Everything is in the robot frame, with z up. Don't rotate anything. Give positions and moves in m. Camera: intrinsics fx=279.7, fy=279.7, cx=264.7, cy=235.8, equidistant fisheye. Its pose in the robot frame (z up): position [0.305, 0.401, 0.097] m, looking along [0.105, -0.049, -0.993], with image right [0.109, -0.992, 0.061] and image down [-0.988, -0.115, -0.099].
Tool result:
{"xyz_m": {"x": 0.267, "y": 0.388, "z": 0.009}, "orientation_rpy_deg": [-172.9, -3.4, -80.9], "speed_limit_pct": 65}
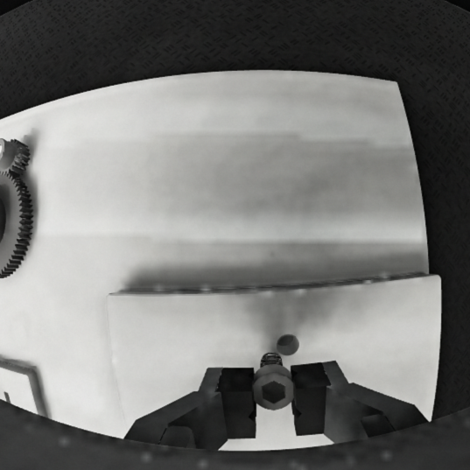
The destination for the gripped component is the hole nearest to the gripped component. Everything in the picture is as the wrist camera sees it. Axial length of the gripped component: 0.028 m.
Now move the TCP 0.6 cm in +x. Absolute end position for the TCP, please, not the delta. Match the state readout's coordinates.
{"x": 0.273, "y": 0.388, "z": 0.009}
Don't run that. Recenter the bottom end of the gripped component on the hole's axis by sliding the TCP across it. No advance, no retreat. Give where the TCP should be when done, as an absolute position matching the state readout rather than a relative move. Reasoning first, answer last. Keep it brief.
Now at {"x": 0.267, "y": 0.388, "z": 0.009}
Move by {"x": 0.006, "y": -0.006, "z": 0.000}
x: 0.267 + 0.006 = 0.273
y: 0.388 - 0.006 = 0.382
z: 0.009 + 0.000 = 0.009
=> {"x": 0.273, "y": 0.382, "z": 0.009}
